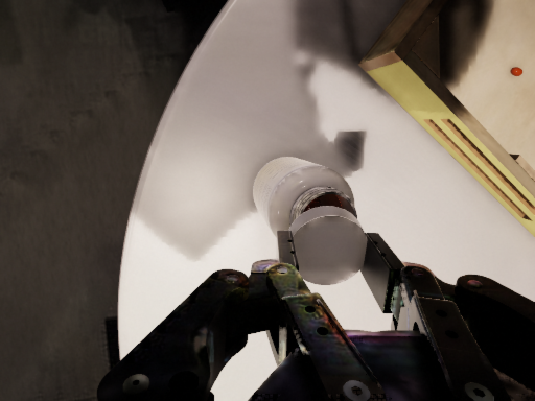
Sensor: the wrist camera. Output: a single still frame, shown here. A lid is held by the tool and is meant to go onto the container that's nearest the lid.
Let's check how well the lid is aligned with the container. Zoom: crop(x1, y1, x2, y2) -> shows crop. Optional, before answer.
crop(260, 170, 410, 320)
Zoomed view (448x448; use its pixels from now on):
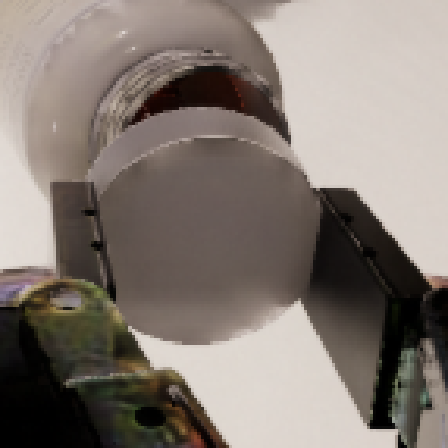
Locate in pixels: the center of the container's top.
[202, 158]
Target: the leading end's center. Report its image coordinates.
[193, 212]
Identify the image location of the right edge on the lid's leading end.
[307, 214]
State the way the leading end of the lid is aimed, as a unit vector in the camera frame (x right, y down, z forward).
[-0.01, -0.39, 0.92]
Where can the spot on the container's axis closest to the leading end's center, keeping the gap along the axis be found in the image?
[224, 175]
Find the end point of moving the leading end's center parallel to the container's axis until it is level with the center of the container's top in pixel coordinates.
[172, 193]
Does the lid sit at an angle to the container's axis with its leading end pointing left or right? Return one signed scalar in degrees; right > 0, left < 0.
11
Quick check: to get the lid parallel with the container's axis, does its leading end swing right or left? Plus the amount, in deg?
Left, 11 degrees
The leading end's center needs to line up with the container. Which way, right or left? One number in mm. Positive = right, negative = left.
5.5
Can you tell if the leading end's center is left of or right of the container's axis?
Left
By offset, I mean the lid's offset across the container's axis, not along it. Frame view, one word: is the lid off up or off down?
down
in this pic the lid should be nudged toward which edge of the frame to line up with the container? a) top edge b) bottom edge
a
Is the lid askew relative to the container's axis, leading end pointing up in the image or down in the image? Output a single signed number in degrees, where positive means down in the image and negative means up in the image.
-10
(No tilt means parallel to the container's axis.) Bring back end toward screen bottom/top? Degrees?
Toward screen top, 10°
